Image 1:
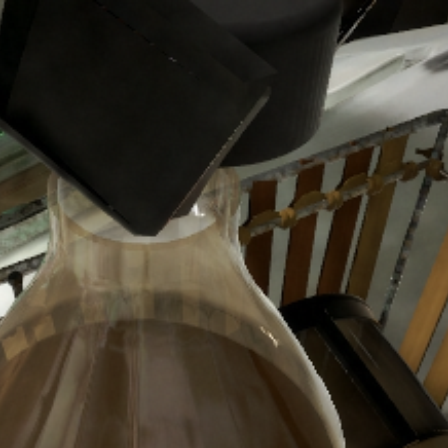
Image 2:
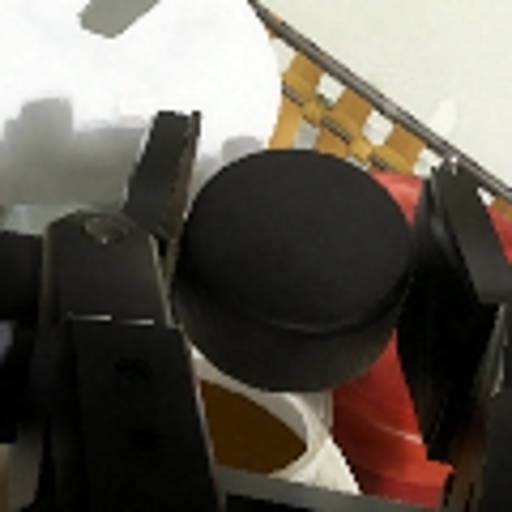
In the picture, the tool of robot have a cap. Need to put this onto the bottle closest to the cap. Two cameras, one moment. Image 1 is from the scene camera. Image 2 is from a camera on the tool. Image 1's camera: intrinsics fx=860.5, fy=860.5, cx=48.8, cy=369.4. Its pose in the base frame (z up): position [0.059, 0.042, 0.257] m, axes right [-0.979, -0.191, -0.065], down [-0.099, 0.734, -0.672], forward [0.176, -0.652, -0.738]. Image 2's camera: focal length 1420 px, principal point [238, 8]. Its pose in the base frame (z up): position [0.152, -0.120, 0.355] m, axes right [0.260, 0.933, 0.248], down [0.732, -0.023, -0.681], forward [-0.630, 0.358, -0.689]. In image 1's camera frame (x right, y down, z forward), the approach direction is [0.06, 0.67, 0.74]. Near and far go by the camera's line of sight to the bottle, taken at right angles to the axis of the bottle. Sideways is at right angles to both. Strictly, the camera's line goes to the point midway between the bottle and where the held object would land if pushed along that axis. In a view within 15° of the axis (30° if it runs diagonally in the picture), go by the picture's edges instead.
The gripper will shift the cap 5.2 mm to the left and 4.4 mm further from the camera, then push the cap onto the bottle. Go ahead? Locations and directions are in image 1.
Not yet. Swing the cap's top 3.1° to the left and 5.0° nearer to the camera, pivoting on its lower end. Then make that move, and guide it straight on.
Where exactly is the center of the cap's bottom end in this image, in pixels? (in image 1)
[190, 103]
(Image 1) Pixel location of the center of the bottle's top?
[144, 186]
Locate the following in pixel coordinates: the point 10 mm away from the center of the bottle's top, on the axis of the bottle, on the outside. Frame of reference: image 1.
[145, 119]
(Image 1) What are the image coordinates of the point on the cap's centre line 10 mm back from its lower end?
[200, 15]
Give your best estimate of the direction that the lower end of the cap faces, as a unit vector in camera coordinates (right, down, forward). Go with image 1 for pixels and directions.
[0.00, 0.73, 0.68]
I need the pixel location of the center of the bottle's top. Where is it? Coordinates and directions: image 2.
[240, 393]
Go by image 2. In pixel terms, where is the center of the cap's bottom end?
[285, 294]
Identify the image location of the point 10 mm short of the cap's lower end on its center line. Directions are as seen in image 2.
[299, 249]
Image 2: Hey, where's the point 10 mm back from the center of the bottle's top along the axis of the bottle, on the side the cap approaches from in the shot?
[259, 355]
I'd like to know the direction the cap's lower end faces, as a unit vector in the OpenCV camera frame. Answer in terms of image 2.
[-0.15, 0.71, 0.69]
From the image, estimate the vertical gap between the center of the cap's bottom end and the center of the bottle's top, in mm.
14.9 mm
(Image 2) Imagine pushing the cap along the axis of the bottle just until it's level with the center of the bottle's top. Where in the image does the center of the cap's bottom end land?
[256, 353]
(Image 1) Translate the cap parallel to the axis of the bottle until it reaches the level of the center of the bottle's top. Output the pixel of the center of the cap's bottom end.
[183, 207]
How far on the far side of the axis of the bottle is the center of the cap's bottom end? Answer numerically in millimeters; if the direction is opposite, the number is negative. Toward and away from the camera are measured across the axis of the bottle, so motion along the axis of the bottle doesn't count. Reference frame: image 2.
6.8
